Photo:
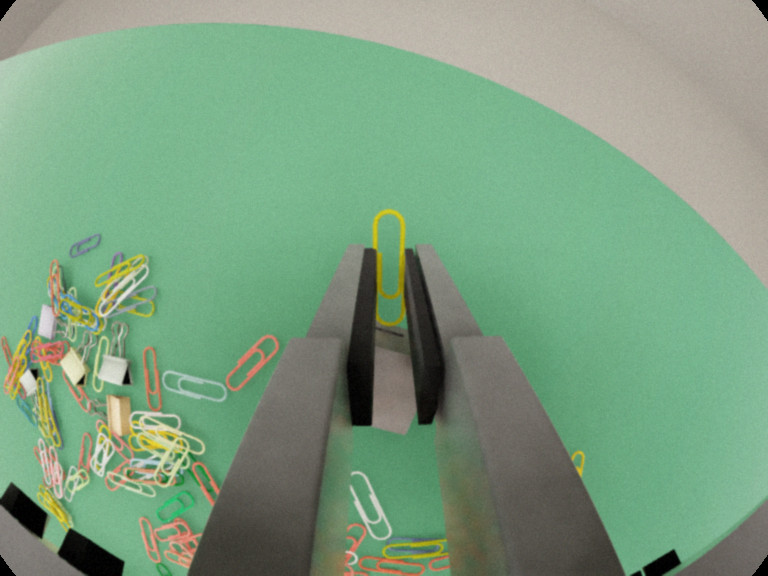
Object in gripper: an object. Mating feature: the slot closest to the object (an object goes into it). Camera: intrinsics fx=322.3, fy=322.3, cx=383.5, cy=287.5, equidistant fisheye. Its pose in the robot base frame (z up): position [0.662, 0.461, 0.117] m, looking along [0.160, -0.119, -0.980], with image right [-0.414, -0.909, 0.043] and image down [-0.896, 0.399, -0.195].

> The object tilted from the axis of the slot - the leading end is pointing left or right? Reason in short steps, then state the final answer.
Leading end at (389,326)
30 mm back along its center line: (391,220)
If it were straight, that would be at (421,222)
The difference has a component of 28.6 px left
At about 4.12 px/mm, that's 28.6 / 4.12 = 6.9 mm
Its back end leans asin(6.9 / 30) = 13° that way, so its leading end points right
So: Right
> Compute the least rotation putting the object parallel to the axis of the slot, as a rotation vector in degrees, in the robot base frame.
[10, 1, -12]
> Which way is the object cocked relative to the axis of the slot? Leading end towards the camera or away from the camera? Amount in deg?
Away, 8 degrees
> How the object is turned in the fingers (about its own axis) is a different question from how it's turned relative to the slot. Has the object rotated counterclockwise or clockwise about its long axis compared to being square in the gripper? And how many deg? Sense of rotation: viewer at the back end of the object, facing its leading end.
Clockwise, 3 degrees
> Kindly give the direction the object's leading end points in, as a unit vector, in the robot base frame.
[-0.72, 0.31, -0.62]
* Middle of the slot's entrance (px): (388,331)
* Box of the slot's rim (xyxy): [372, 325, 405, 338]
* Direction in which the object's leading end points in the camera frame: [-0.01, 0.89, 0.46]
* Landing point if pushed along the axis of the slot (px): (387,330)
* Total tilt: 16 degrees
